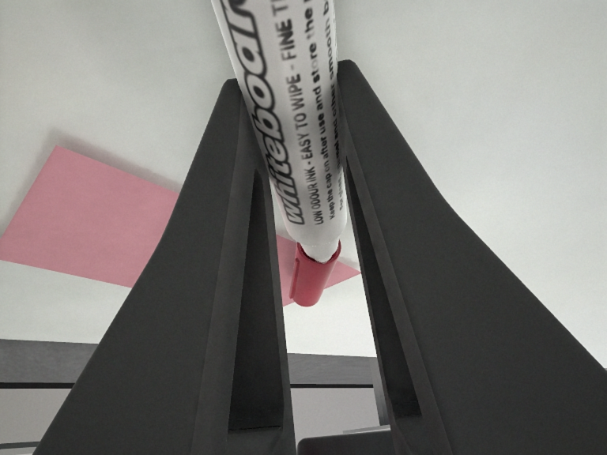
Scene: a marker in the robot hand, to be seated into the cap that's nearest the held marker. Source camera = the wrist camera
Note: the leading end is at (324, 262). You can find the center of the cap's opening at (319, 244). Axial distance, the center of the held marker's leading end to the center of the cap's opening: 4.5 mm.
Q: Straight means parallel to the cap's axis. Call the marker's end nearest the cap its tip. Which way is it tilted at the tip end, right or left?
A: right
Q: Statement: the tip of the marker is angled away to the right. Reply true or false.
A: true
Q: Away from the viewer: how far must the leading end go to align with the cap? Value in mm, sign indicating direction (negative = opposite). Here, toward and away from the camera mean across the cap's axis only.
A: 8.8
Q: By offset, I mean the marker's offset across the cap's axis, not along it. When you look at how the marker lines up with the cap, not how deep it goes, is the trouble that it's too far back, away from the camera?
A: No
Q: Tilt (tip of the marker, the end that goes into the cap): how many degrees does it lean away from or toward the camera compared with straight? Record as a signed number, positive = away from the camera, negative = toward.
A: 4°
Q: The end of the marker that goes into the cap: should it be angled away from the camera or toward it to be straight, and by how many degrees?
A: Toward the camera, 4°
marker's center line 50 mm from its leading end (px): (303, 153)
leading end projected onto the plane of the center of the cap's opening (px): (322, 268)
